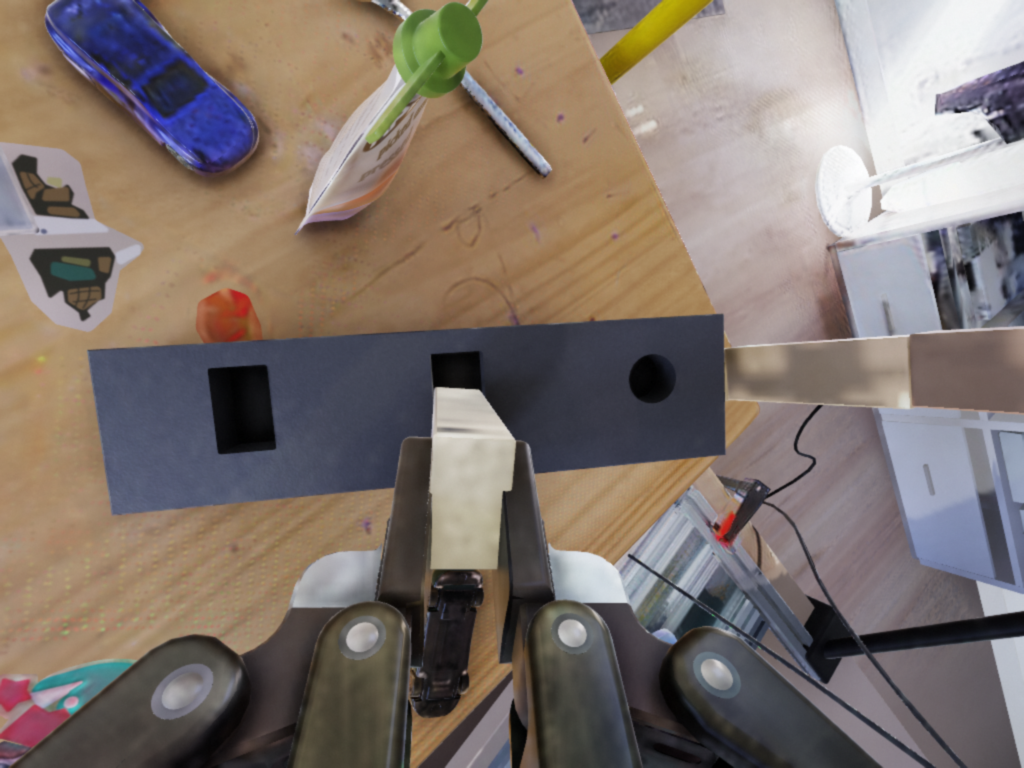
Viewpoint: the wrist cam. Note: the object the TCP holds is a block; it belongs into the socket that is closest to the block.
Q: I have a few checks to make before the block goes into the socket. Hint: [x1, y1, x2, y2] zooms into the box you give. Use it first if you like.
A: [330, 300, 590, 560]
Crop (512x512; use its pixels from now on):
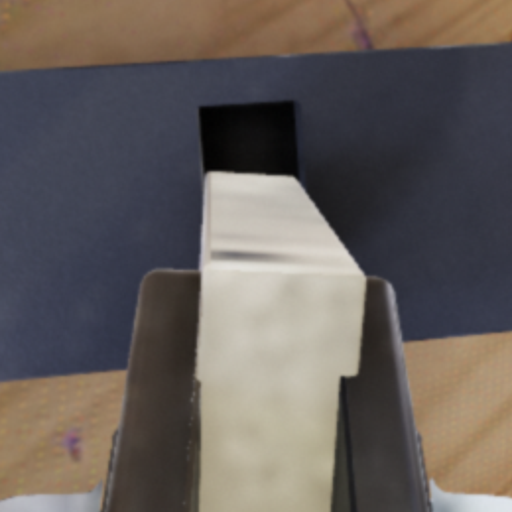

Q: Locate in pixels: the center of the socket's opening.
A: (254, 183)

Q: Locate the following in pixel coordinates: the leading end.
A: (246, 246)

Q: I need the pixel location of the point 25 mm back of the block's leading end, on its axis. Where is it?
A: (253, 282)

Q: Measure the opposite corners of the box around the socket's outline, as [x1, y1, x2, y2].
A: [196, 100, 310, 267]

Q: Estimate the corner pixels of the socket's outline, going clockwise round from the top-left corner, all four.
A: (196, 106), (300, 100), (310, 258), (208, 267)

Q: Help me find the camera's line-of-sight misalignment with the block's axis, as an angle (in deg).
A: 12°

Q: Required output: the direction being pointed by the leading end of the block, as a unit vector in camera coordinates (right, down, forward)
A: [-0.16, -0.12, 0.98]

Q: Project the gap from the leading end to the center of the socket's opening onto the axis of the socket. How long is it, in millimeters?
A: Hard to tell when looking along the axis: roughly 0 to 13 mm. A side view would help.

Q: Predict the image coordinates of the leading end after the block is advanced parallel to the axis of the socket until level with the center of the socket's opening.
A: (245, 241)

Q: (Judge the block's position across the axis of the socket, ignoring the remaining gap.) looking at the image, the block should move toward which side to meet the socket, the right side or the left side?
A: the right side

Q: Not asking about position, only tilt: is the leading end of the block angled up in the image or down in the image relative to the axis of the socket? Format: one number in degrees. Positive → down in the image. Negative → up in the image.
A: -1

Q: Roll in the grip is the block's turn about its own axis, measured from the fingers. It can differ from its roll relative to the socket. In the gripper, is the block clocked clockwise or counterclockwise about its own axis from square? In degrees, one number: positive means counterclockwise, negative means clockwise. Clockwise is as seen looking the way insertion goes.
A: -1

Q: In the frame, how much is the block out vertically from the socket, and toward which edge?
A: 10.1 mm, toward the bottom edge

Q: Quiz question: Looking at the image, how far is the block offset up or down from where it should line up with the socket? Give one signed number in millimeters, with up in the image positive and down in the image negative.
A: -10.1 mm

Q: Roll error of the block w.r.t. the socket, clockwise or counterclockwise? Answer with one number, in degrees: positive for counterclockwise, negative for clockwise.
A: -8

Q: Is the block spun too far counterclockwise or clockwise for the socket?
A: Clockwise

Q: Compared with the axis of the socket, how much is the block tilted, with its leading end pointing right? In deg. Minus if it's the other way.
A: -1
